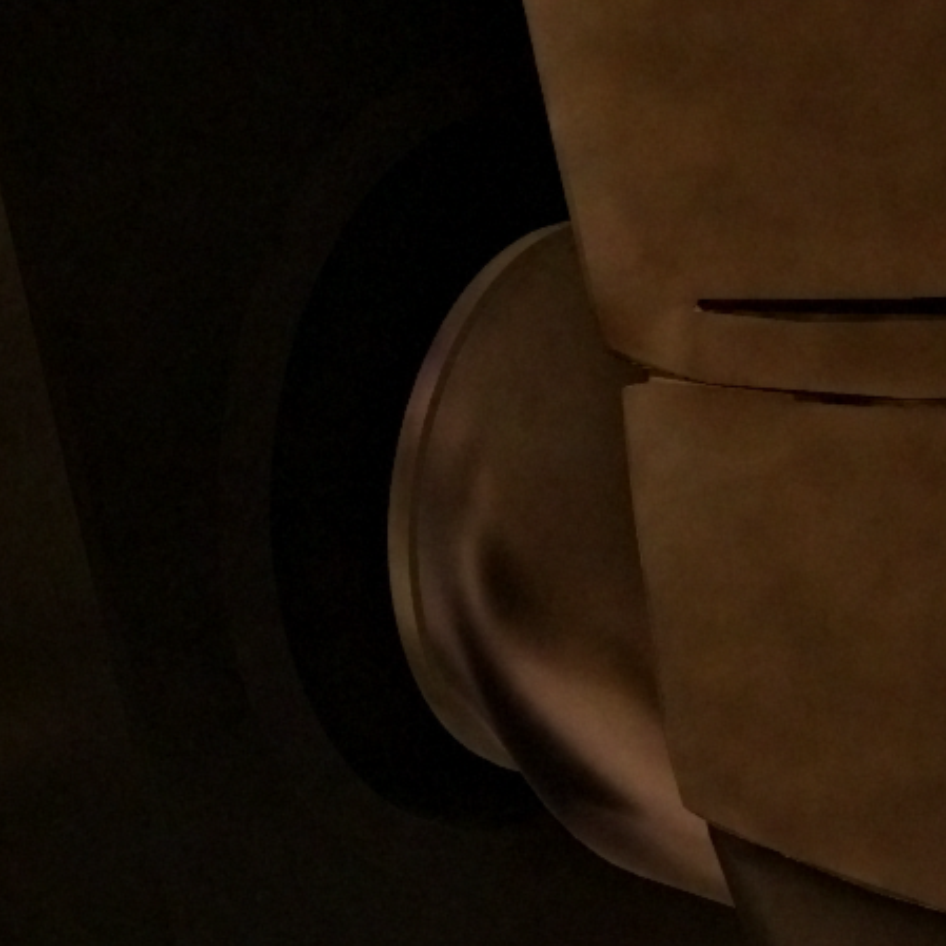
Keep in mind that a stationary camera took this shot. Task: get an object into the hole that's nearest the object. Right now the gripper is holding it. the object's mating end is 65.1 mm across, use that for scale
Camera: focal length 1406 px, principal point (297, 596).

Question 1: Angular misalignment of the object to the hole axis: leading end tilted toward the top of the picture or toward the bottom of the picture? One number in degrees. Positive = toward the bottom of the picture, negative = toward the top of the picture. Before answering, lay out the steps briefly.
Leading end at (567, 501)
10 mm back along its center line: (654, 512)
If it were straight, that would be at (654, 509)
The difference has a component of 2.6 px toward the bottom of the picture
At about 10.56 px/mm, that's 2.6 / 10.56 = 0.2 mm
Its tail end leans asin(0.2 / 10) = 1° that way, so its leading end points toward the top of the picture
So: -1
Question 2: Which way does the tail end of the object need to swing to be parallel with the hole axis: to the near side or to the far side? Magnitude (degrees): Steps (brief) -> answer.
If it were straight, the object would be seen about 54° from end-on
It's seen about 55° from end-on
Its tail end leans 55 - 54 = 1° to the far side, so its leading end points to the near side
So: near side, 1°
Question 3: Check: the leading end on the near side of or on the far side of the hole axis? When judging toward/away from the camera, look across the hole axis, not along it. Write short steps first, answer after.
Leading end at (567, 501), hole at (534, 480)
Gap along the axis ≈ 0.9 mm
Pushed straight in, it lands at (560, 500)
Its miss has a component of 27.8 px to the far side
Scale that way ≈ 6.1 px/mm
Offset = 27.8 / 6.1 = 4.6 mm
So: far side
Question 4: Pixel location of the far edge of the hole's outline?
(719, 498)
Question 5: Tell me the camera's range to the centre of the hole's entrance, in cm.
14.1 cm
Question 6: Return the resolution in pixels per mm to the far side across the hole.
6.2
